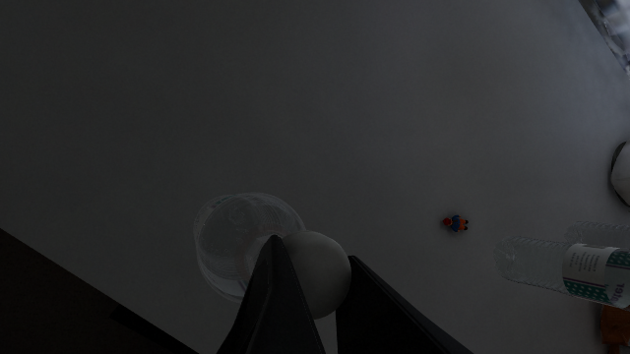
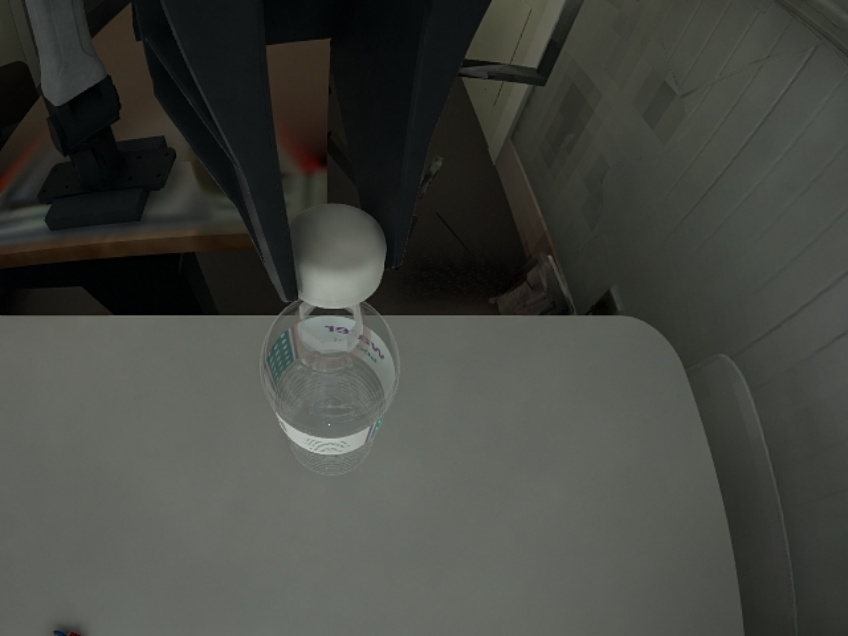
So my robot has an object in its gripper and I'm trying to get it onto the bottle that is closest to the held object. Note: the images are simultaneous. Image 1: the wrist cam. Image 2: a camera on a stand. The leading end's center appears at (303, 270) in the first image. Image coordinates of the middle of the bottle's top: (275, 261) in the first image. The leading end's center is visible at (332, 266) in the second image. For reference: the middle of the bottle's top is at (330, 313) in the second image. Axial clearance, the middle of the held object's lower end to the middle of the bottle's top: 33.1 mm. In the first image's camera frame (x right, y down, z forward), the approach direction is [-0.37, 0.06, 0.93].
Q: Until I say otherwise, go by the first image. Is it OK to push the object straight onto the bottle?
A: No. Shift the object 2 mm left and 3 mm down in the image. Then guide it straight on.

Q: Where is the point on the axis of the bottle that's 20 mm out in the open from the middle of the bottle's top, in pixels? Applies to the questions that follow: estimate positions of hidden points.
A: (288, 270)

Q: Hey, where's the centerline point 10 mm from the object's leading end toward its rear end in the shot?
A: (313, 276)

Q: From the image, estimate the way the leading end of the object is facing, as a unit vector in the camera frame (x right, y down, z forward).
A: [-0.34, 0.05, 0.94]

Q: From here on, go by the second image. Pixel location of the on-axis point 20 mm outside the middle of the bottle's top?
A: (331, 282)

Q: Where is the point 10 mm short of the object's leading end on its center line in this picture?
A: (334, 242)

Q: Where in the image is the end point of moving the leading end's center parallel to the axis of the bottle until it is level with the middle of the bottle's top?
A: (331, 322)

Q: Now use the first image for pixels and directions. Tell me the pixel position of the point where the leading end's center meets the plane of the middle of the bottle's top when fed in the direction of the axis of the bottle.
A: (279, 254)

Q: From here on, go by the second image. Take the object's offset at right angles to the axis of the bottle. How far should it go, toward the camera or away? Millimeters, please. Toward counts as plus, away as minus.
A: -3 mm

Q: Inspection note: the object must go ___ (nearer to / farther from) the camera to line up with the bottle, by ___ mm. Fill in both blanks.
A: Farther from, 3 mm
